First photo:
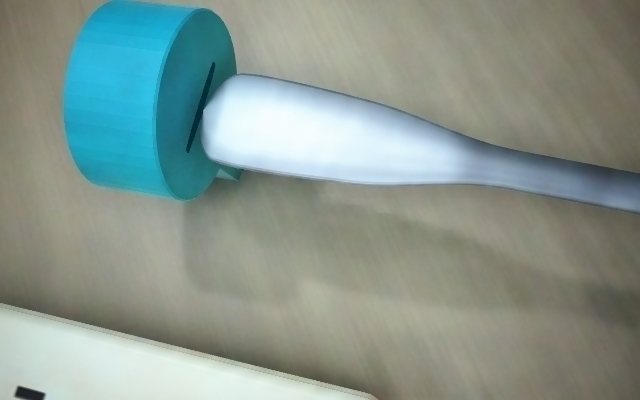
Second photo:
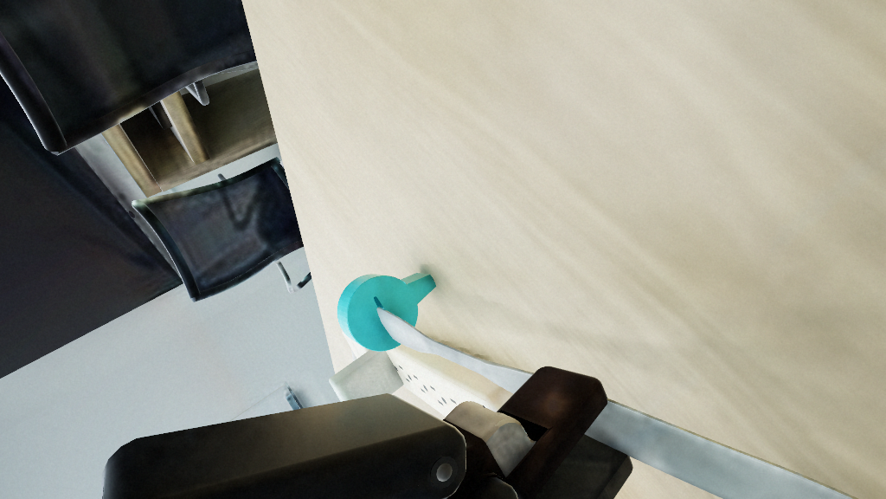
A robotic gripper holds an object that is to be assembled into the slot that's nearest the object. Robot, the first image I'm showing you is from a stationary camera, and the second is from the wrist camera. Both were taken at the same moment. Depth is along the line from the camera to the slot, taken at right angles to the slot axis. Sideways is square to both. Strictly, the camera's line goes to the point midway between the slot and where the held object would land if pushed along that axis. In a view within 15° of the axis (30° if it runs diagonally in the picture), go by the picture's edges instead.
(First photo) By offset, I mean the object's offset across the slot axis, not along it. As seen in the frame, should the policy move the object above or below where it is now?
Above
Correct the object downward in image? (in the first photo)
No
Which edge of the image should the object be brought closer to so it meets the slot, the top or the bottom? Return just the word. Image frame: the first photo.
top
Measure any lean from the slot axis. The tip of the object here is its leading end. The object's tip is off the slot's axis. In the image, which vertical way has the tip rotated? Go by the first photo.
Up
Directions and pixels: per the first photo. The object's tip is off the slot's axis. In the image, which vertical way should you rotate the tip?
Down
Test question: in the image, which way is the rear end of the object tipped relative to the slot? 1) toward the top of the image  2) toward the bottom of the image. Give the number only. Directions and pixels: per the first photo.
2
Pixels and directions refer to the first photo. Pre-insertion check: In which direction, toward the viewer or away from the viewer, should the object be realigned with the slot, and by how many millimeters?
Away from the viewer, 4.5 mm
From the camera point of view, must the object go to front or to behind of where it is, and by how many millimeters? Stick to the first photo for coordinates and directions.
To behind, 4.5 mm
